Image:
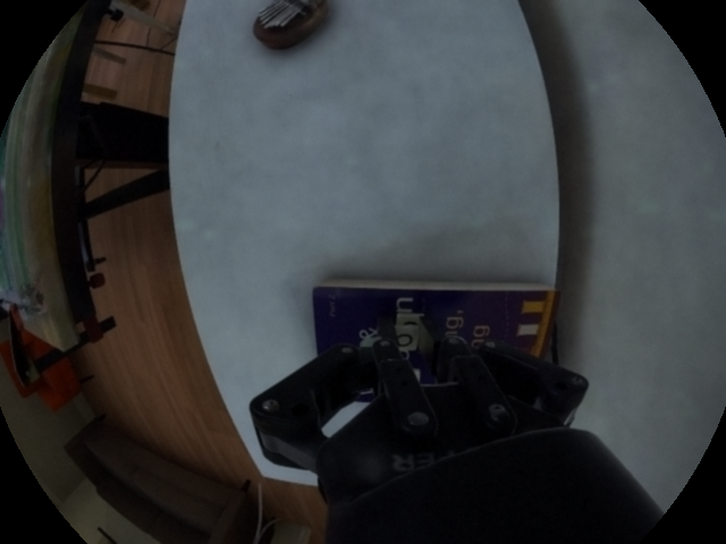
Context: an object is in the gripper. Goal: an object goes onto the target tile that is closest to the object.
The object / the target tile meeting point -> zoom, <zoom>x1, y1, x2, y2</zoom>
<zoom>320, 290, 440, 410</zoom>
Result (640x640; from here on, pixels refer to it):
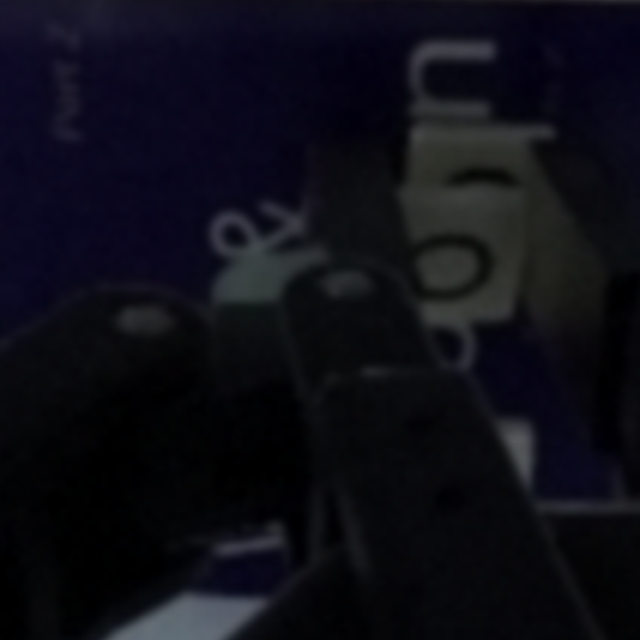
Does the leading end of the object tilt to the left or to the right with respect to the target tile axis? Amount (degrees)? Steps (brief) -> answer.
Leading end at [442, 246]
10 mm back along its center line: [452, 298]
If it were straight, that would be at [444, 286]
The difference has a component of 6.4 px to the right
At about 8.43 px/mm, that's 6.4 / 8.43 = 0.8 mm
Its tail end leans asin(0.8 / 10) = 5° that way, so its leading end points to the left
So: 5 degrees left
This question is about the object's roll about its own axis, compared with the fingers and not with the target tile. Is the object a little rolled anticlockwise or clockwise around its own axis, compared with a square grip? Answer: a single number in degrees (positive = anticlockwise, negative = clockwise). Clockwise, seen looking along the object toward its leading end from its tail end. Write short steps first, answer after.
Across its leading end, its midline runs from [365, 246] to [517, 245]
Square in the fingers, that would run from [365, 246] to [517, 244]
So it's rolled about 0°
So: 0
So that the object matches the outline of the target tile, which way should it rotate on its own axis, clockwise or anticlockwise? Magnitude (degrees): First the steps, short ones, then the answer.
Across its leading end, its midline runs from [365, 246] to [517, 245]
Matched to the target tile, that would run from [365, 248] to [517, 243]
So it's rolled about 2° clockwise
So: 2 degrees anticlockwise
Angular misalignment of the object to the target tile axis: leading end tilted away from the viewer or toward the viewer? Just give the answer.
toward
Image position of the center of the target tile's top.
[481, 203]
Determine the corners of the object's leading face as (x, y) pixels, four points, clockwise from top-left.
[371, 184], [527, 183], [507, 302], [359, 304]
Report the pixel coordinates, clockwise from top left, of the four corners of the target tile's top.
[410, 134], [561, 137], [548, 269], [404, 266]
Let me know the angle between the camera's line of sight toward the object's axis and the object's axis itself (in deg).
40
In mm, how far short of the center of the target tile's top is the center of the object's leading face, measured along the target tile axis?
9.2 mm
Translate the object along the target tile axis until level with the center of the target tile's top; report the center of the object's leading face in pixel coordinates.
[439, 212]
